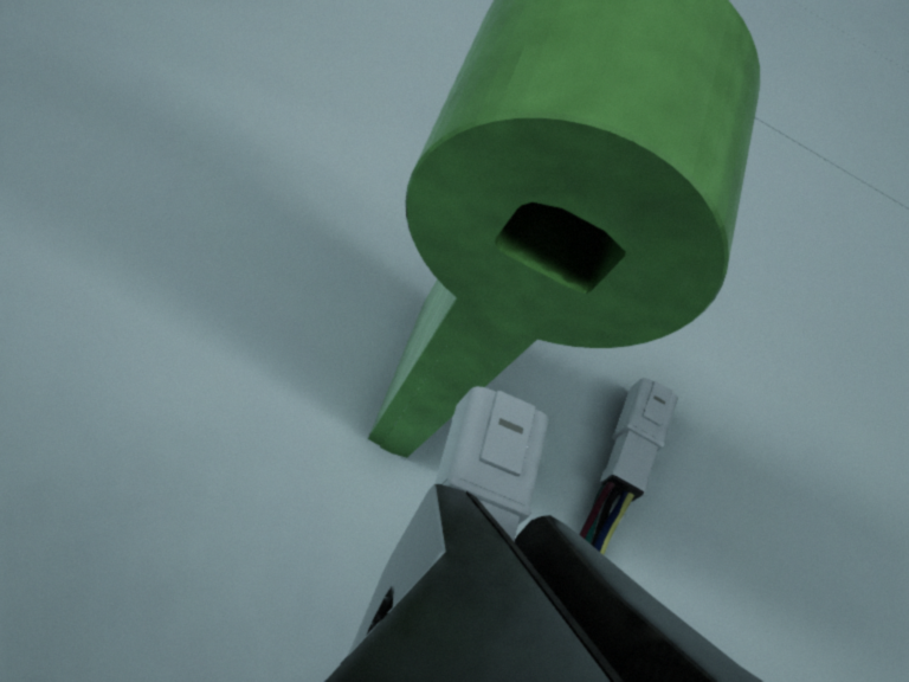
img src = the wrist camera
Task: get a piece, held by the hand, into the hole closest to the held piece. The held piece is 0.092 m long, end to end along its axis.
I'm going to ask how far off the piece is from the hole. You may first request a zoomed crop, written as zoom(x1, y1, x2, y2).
zoom(350, 130, 750, 530)
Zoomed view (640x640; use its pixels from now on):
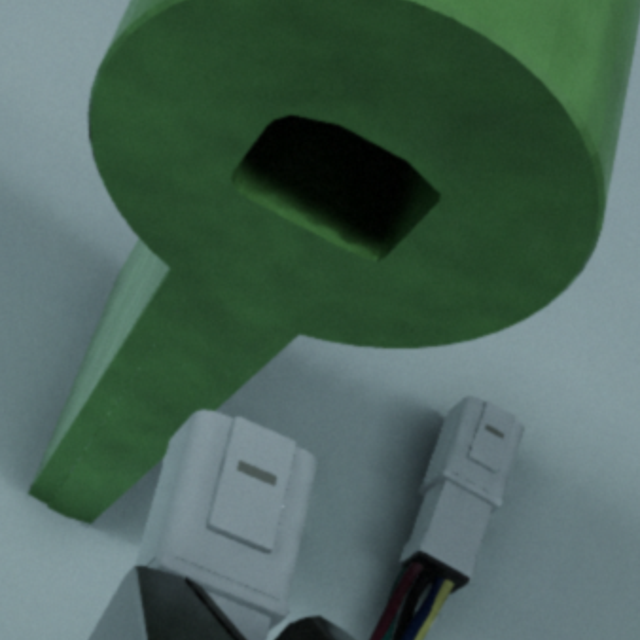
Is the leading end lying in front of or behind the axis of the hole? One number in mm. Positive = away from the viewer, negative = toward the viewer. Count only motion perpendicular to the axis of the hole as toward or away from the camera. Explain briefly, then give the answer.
Leading end at (245, 447), hole at (334, 185)
Gap along the axis ≈ 27.4 mm
Pushed straight in, it lands at (325, 199)
Its miss has a component of 15.3 px away from the viewer
Scale that way ≈ 7.55 px/mm
Offset = 15.3 / 7.55 = 2.0 mm
So: 2.0
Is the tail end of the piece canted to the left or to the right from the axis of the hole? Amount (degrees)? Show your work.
Leading end at (245, 447)
10 mm back along its center line: (213, 555)
If it were straight, that would be at (211, 554)
The difference has a component of 2.4 px to the right
At about 13.26 px/mm, that's 2.4 / 13.26 = 0.2 mm
Its tail end leans asin(0.2 / 10) = 1° that way, so its leading end points to the left
So: right, 1°
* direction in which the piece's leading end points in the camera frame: [0.27, -0.77, 0.57]
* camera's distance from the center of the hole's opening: 14.1 cm
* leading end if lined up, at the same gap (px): (254, 436)
